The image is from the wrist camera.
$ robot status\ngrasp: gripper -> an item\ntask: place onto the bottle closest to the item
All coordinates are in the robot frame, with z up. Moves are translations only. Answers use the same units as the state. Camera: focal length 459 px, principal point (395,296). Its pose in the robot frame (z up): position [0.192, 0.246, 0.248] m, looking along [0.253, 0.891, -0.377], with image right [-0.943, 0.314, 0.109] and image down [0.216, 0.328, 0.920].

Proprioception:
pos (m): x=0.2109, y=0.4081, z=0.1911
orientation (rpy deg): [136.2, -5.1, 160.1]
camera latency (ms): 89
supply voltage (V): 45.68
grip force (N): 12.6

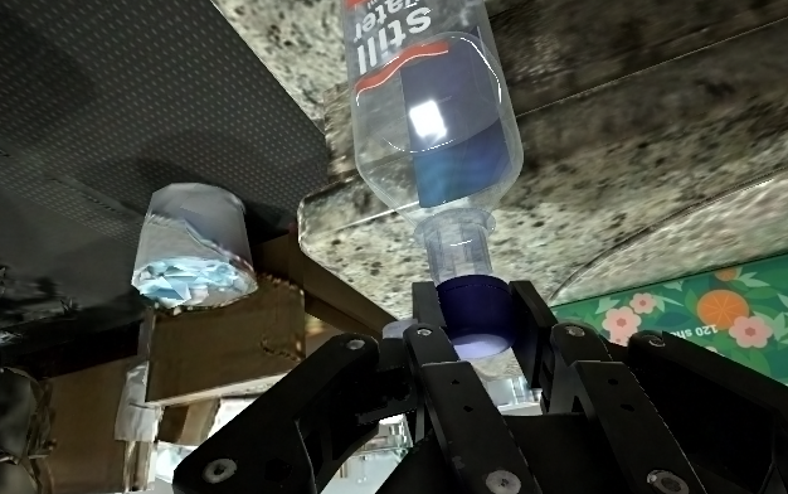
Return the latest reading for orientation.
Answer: [136.2, -5.1, 160.1]

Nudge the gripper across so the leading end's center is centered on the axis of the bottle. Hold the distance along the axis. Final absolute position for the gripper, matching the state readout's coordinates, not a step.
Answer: x=0.2128, y=0.4105, z=0.1911
